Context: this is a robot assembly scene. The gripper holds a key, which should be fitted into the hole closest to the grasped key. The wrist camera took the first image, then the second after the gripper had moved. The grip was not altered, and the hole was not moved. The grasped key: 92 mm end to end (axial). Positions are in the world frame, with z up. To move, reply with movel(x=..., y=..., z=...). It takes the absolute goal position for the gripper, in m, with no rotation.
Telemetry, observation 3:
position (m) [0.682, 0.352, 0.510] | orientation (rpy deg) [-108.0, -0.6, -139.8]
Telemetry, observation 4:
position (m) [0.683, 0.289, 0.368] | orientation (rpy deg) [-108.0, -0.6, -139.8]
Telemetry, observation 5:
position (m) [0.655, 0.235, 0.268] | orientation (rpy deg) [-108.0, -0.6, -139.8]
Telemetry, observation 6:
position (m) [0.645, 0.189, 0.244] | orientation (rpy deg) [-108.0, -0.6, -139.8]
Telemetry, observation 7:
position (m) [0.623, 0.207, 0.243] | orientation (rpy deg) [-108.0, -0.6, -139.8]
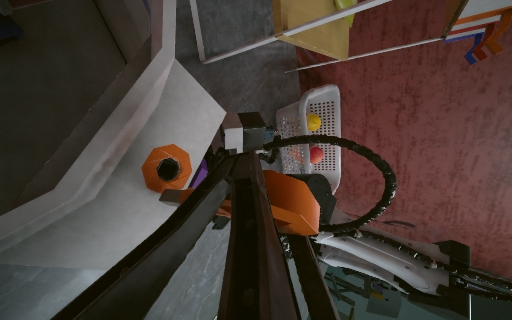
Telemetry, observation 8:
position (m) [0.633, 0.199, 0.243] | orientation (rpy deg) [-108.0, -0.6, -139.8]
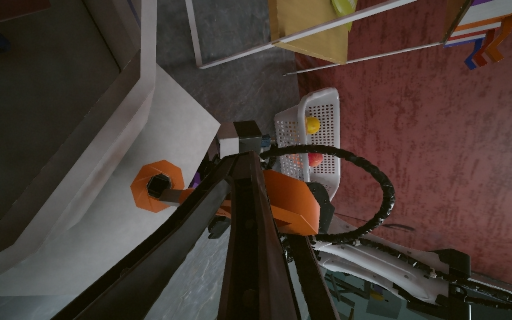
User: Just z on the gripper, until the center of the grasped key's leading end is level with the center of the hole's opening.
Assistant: movel(x=0.633, y=0.199, z=0.238)
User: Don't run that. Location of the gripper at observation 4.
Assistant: [0.683, 0.289, 0.368]
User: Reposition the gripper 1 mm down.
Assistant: movel(x=0.633, y=0.199, z=0.242)
